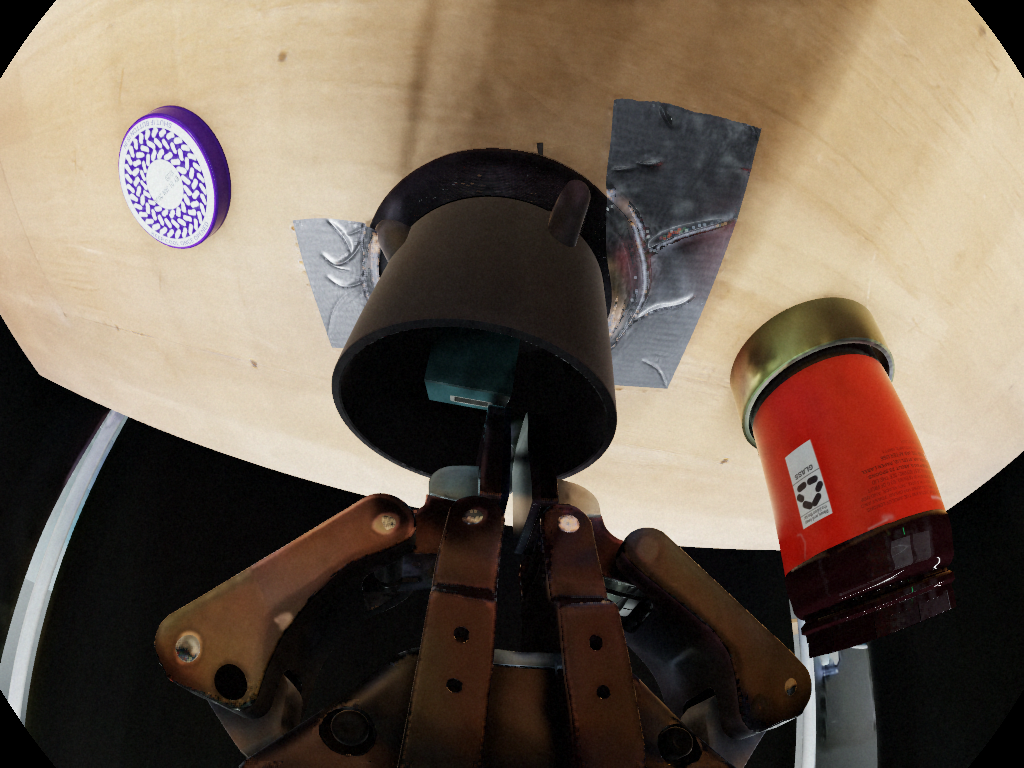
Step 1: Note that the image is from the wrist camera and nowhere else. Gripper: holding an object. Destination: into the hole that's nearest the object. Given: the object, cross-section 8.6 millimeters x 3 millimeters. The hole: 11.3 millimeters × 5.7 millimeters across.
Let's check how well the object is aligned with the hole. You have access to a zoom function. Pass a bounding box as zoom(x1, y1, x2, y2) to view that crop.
zoom(430, 330, 600, 500)
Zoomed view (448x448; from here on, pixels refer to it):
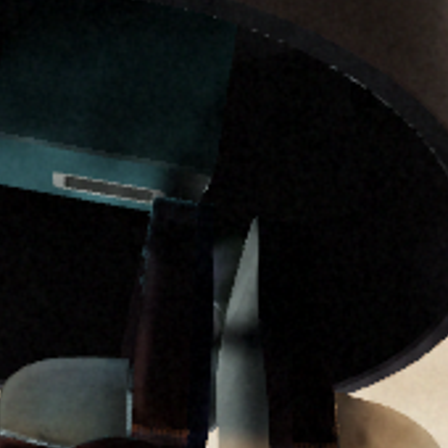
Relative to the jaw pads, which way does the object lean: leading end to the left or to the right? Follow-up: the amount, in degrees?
Unclear from this view: probably between 52° left and 17° right. I'd look again from closer, or from another side.
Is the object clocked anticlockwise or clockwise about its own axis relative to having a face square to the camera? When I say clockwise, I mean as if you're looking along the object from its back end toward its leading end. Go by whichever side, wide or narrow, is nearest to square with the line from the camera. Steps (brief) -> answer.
Across its leading end, its midline runs from x=189, y=213 to x=241, y=225
Square to the camera, that would run from x=187, y=215 to x=243, y=223
So it's rolled about 19° clockwise
Answer: Clockwise
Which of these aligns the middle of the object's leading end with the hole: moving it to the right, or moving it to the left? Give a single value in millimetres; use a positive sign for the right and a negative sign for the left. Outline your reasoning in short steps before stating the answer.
Leading end at x=215, y=219, hole at x=108, y=189
Gap along the axis ≈ 1.4 mm
Pushed straight in, it lands at x=217, y=208
Its miss has a component of 111.0 px to the right
Scale that way ≈ 7.94 px/mm
Offset = 111.0 / 7.94 = 14.0 mm
Answer: -14.0
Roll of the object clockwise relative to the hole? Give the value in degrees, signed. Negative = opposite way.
+14
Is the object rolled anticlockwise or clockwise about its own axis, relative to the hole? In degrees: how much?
Clockwise, 14°
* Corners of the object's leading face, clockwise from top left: x=185, y=215, x=193, y=211, x=246, y=223, x=237, y=227
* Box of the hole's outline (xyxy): [63, 175, 153, 202]
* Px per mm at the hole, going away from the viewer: 2.1
